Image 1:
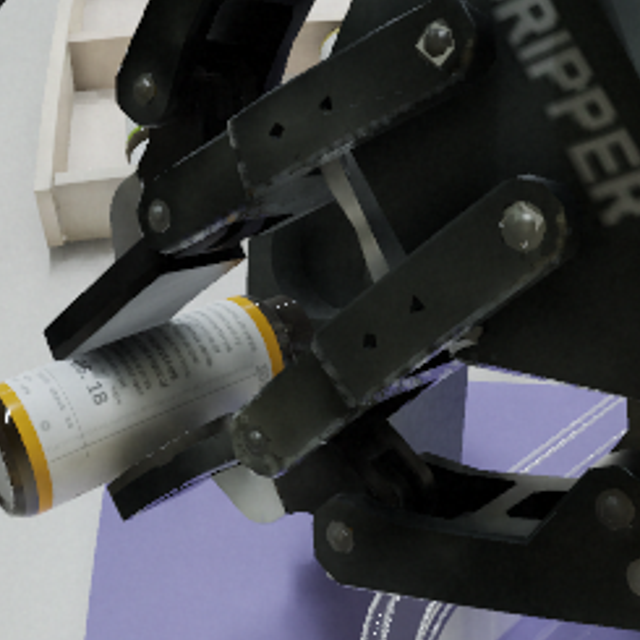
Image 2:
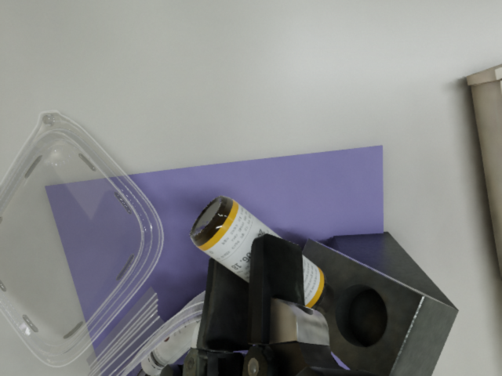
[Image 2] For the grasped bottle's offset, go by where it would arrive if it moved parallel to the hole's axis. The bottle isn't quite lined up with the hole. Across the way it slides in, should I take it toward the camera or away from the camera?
toward
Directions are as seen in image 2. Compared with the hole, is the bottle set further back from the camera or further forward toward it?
Further back
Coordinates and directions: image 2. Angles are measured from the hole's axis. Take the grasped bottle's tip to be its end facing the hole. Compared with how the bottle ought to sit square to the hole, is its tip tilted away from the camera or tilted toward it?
Toward it
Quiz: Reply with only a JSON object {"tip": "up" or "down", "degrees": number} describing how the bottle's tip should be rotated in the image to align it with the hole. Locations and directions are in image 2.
{"tip": "up", "degrees": 16}
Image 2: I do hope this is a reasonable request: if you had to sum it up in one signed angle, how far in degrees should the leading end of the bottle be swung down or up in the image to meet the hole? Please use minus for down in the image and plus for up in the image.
+16°
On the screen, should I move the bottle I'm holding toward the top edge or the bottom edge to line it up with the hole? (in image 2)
bottom
